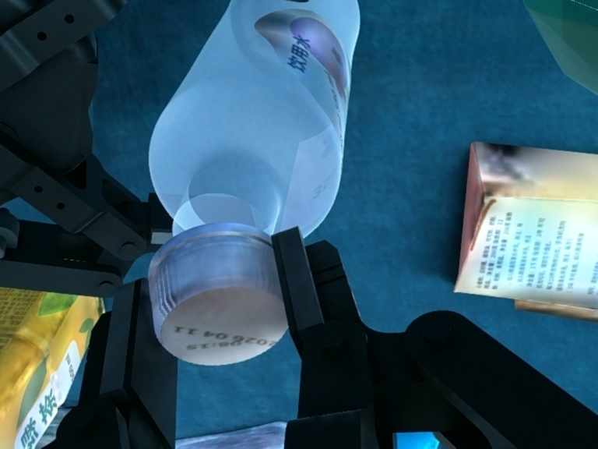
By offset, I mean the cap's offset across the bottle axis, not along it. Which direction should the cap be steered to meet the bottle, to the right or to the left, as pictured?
It should be steered to the left.

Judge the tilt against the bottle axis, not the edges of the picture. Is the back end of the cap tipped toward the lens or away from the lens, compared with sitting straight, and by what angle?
Away from the lens, 7°

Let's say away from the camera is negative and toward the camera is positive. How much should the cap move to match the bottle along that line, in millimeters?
+3.7 mm

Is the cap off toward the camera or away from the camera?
away from the camera

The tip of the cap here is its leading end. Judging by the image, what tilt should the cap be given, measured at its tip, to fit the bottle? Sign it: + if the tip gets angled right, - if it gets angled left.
21°

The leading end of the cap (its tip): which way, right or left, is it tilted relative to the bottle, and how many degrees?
Left, 21°
